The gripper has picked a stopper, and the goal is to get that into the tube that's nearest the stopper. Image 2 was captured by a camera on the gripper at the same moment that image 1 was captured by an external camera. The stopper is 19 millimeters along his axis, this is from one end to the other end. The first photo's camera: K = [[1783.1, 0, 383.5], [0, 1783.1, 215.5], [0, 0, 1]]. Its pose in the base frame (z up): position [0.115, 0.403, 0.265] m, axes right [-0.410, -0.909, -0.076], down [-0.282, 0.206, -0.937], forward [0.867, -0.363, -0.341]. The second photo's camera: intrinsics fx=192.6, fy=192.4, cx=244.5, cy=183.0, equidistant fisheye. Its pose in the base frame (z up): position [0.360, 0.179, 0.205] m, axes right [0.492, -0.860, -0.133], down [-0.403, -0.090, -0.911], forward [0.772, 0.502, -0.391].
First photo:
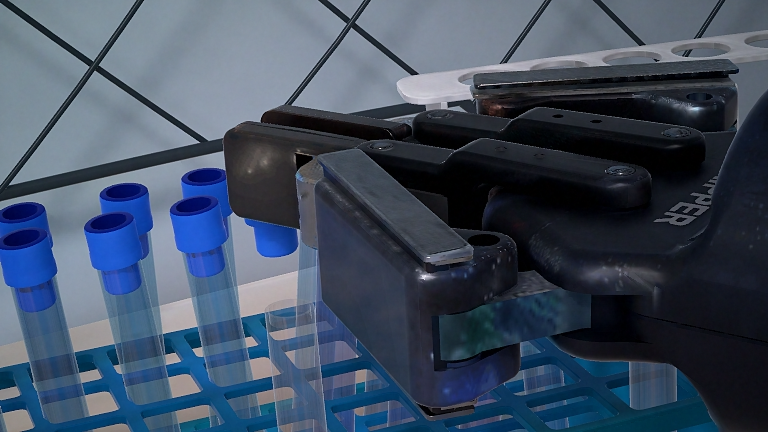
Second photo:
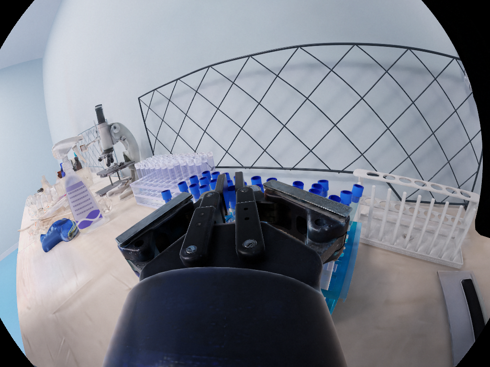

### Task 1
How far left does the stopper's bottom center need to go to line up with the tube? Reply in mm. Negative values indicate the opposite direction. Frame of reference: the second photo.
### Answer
4.1
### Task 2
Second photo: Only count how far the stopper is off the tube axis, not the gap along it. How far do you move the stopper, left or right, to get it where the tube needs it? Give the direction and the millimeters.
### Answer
4.1 mm left
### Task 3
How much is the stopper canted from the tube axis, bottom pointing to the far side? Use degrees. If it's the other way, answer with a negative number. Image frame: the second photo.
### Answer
-2
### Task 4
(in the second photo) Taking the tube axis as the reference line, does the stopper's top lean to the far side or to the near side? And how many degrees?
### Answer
far side, 2°
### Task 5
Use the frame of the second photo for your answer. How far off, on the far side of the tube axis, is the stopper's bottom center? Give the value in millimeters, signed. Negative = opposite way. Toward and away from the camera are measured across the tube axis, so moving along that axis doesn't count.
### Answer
4.1
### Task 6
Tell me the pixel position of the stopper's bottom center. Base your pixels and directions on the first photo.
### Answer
[278, 250]
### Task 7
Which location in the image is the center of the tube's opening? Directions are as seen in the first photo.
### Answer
[289, 308]
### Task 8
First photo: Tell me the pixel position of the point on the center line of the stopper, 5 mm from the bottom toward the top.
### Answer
[275, 230]
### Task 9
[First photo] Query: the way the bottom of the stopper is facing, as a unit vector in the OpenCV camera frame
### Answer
[0.11, 0.93, 0.34]
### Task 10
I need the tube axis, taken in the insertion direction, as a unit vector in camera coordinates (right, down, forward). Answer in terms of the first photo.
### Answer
[0.08, 0.94, 0.34]
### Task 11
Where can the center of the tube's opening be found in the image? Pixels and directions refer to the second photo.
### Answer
[234, 220]
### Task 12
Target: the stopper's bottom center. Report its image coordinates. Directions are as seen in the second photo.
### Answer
[236, 206]
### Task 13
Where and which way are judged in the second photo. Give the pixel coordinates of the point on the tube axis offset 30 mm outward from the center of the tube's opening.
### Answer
[229, 192]
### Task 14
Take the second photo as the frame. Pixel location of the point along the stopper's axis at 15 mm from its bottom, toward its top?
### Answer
[233, 191]
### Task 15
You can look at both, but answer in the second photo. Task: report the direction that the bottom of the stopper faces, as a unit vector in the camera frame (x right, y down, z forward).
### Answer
[0.15, 0.92, 0.37]
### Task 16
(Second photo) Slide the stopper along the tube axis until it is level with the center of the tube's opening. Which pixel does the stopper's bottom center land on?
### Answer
[238, 217]
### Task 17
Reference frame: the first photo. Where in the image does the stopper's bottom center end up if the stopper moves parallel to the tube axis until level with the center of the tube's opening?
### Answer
[283, 299]
